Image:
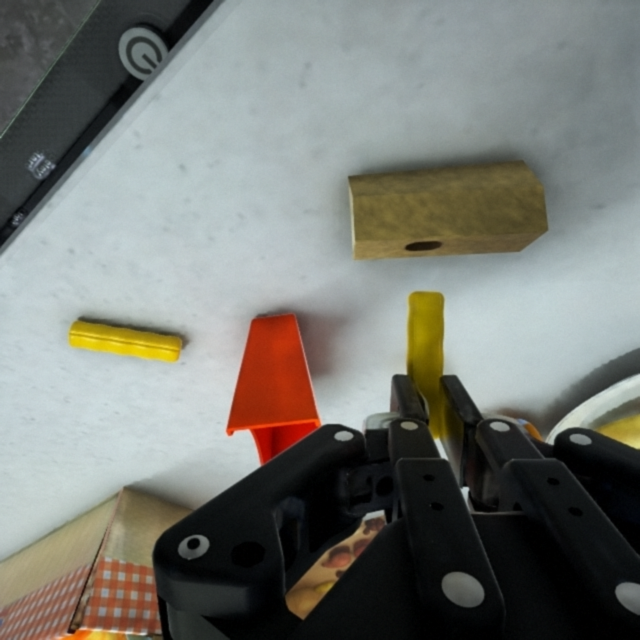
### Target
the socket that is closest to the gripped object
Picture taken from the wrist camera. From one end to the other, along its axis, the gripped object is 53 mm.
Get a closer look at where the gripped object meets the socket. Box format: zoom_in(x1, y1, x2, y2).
zoom_in(280, 150, 540, 410)
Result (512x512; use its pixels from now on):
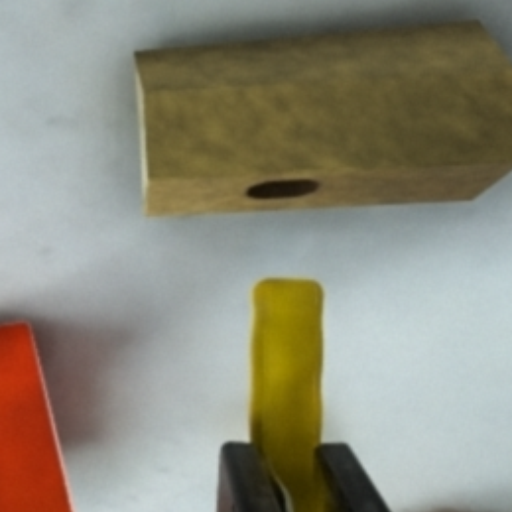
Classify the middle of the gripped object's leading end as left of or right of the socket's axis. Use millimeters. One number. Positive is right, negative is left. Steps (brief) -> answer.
Leading end at x=286, y=278, socket at x=282, y=189
Gap along the axis ≈ 19.6 mm
Pushed straight in, it lands at x=279, y=177
Its miss has a component of 2.2 px left
Scale that way ≈ 5.32 px/mm
Offset = 2.2 / 5.32 = 0.4 mm
Answer: -0.4
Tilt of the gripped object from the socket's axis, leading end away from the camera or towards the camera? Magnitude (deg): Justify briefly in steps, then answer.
If it were straight, the gripped object would be seen about 79° from end-on
It's seen about 85° from end-on
Its back end leans 85 - 79 = 6° away from the camera, so its leading end points towards the camera
Answer: Towards, 6°
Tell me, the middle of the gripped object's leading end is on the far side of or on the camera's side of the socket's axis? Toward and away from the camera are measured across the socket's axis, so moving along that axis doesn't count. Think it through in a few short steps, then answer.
Leading end at x=286, y=278, socket at x=282, y=189
Gap along the axis ≈ 19.6 mm
Pushed straight in, it lands at x=279, y=177
Its miss has a component of 12.8 px towards the camera
Scale that way ≈ 1.52 px/mm
Offset = 12.8 / 1.52 = 8.4 mm
Answer: Camera's side
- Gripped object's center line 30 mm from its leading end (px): x=284, y=440
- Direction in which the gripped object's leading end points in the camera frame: [0.02, -1.00, 0.02]
